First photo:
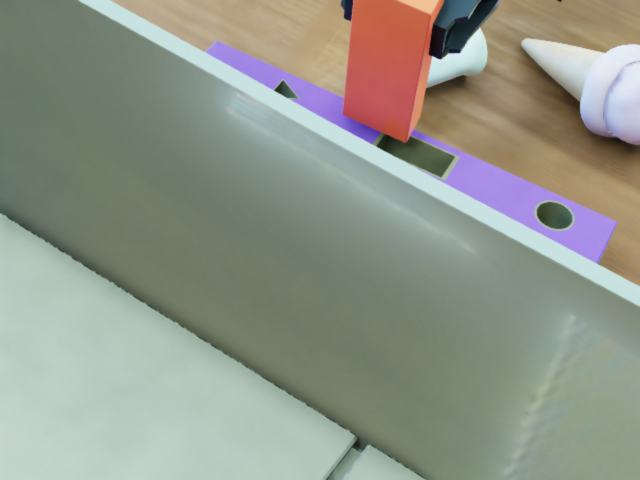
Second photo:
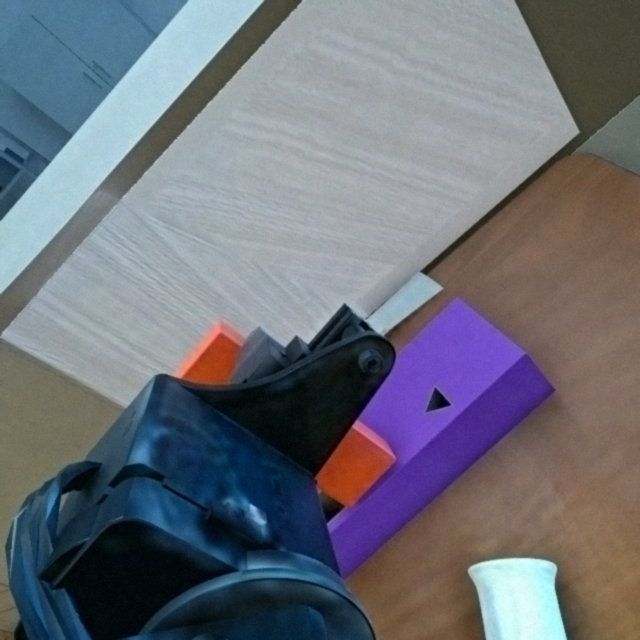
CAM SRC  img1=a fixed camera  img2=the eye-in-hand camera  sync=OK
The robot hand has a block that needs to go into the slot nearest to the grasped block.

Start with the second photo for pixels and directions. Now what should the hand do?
Tilt the block's back end 6° toward the bottom of the picture and 17° to the near side, pivoting on its leading end. Twist it 2° clockwise, as seen from its back end. Move the block 13 mm toward the bottom of the picture and 15 mm to the far side. Then push it straight in.

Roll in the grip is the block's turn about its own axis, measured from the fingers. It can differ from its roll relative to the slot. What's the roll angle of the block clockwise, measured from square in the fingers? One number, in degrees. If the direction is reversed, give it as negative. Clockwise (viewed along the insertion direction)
1
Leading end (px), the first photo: (381, 116)
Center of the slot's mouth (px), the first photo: (415, 152)
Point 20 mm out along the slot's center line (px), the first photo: (425, 114)
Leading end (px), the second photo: (368, 474)
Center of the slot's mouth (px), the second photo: (336, 495)
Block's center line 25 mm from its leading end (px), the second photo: (324, 444)
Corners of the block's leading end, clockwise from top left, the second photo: (386, 441), (397, 459), (349, 509), (342, 488)
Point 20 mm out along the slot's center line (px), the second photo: (307, 482)
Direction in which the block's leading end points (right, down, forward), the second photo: [0.73, 0.59, 0.35]
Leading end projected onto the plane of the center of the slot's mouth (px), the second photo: (374, 477)
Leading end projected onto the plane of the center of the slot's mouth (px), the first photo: (379, 123)

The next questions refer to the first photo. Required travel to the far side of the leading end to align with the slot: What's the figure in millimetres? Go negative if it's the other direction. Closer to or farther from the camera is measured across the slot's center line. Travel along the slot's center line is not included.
-11

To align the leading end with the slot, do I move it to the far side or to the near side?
Near side
